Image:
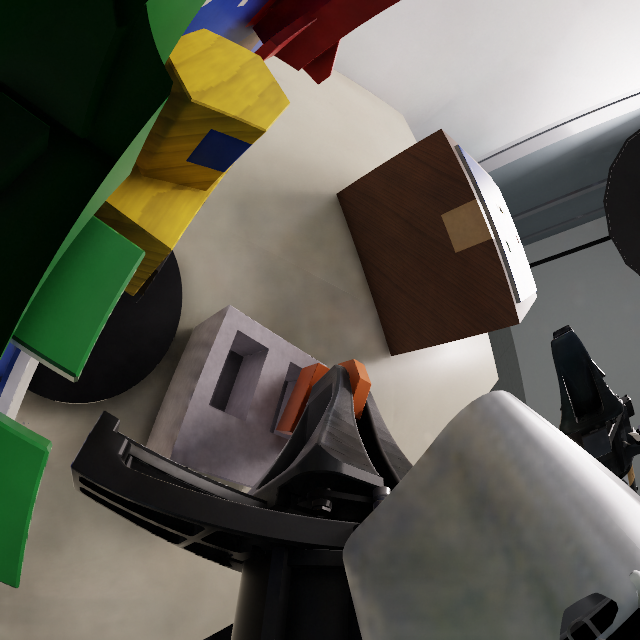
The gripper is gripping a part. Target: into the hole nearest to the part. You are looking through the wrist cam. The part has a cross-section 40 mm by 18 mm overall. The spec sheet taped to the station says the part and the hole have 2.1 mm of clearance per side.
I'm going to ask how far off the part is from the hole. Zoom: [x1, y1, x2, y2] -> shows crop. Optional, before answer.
[230, 300, 420, 490]
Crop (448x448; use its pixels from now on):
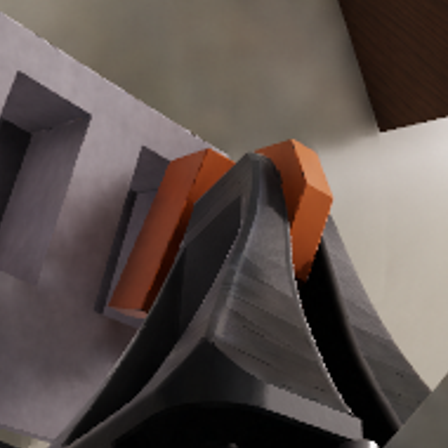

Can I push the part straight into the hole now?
No. Swing the part's back end 15 degrees away from the camera, pivoting on its leading end. Roll it 5 degrees counterclockwise, as seen from its back end. Shift the part 1.8 mm up in the image and 1.6 mm toward the camera. Then slide it straight in.

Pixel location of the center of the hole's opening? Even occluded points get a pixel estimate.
(152, 241)

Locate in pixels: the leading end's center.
(170, 247)

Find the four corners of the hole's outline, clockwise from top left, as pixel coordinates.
(142, 144), (204, 180), (163, 338), (93, 310)

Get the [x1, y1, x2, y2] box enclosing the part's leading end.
[107, 160, 228, 335]

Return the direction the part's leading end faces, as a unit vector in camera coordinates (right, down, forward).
[-0.46, 0.28, 0.85]

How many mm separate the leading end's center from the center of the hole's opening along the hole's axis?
4.8 mm

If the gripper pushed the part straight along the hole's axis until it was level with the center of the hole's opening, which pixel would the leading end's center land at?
(158, 248)

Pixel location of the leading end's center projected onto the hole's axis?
(164, 240)
